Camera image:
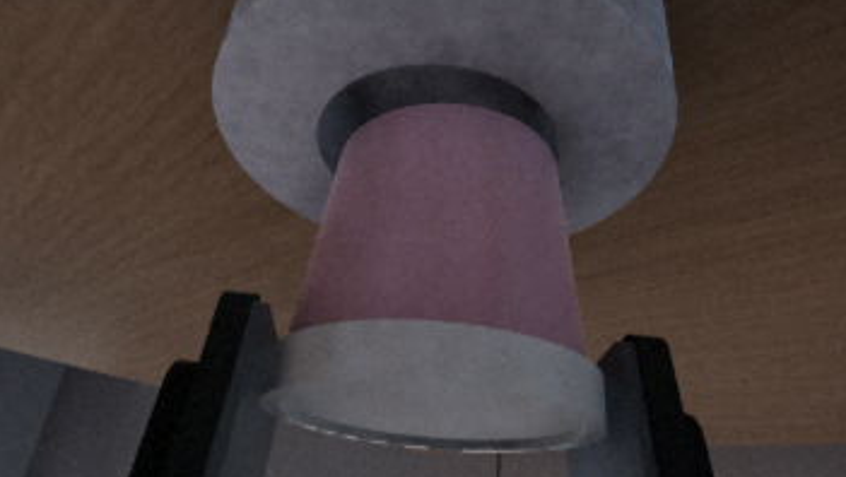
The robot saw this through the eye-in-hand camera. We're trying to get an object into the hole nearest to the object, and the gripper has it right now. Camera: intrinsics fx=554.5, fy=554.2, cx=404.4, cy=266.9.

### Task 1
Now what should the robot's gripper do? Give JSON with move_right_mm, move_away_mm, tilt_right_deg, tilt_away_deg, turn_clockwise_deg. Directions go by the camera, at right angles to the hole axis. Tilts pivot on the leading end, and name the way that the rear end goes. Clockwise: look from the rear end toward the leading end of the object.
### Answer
{"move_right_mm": -2.7, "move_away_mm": -0.9, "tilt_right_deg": -1, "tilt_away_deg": 0, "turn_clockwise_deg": 0}
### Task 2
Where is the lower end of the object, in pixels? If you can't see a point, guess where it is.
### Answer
[446, 178]
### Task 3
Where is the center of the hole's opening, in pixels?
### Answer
[435, 155]
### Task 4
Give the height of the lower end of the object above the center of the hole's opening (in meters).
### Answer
0.0048
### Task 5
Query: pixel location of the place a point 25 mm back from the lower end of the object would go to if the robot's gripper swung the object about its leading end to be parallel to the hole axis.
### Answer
[436, 288]
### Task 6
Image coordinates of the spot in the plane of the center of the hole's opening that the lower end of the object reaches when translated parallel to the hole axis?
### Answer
[448, 159]
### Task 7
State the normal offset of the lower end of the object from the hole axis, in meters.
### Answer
0.0028
